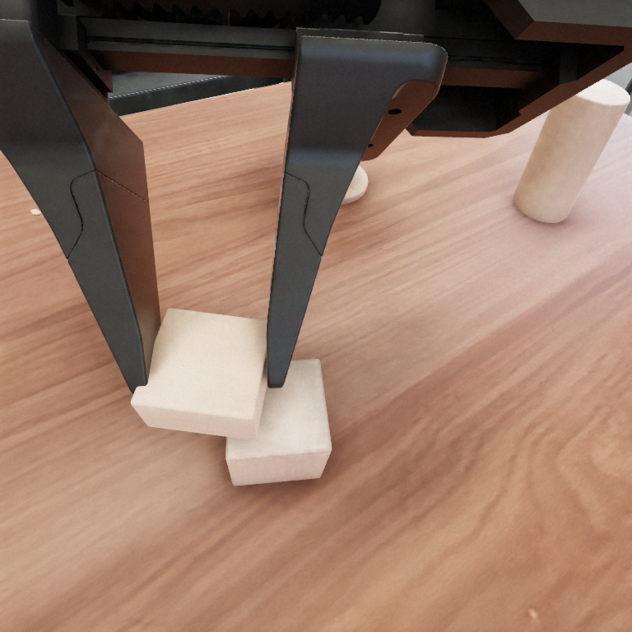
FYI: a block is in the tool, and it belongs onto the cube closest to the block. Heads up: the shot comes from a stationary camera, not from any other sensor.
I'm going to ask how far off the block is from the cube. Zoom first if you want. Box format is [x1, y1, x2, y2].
[60, 200, 430, 570]
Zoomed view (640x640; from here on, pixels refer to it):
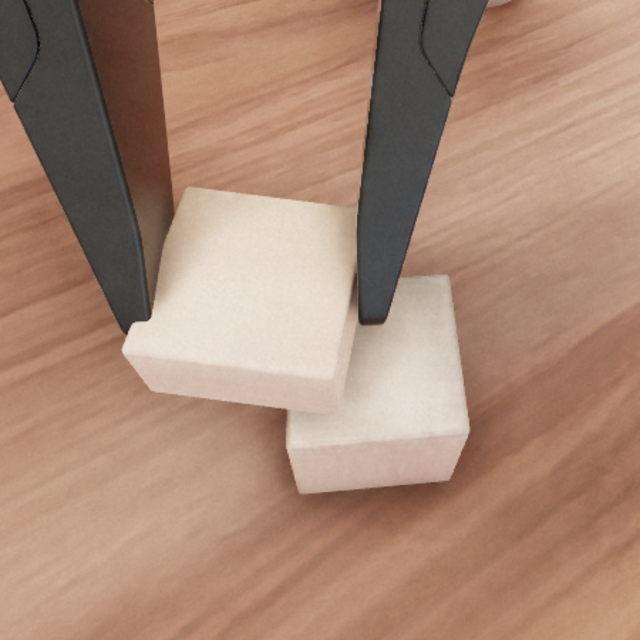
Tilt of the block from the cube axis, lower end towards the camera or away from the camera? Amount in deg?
away, 1 degree
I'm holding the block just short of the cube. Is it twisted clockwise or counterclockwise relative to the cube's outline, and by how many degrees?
Clockwise, 12 degrees.
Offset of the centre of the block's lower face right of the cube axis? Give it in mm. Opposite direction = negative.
-16.6
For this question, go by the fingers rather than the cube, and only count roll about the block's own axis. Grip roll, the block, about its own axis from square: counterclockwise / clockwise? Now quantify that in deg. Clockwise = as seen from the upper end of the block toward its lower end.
clockwise, 11 degrees
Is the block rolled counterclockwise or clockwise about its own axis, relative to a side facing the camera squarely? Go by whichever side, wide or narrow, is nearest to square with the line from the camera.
clockwise
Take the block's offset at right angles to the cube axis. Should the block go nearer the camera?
Yes
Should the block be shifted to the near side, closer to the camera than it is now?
Yes
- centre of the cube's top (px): (375, 352)
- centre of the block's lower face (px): (267, 319)
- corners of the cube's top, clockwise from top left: (289, 280), (450, 272), (471, 433), (285, 449)
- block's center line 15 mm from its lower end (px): (254, 275)
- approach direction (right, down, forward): [-0.08, 0.59, 0.80]
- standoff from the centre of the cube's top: 3.8 mm
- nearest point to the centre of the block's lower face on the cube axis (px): (375, 343)
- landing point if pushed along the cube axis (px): (270, 330)
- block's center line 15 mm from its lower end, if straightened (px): (254, 273)
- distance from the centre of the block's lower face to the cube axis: 18.1 mm
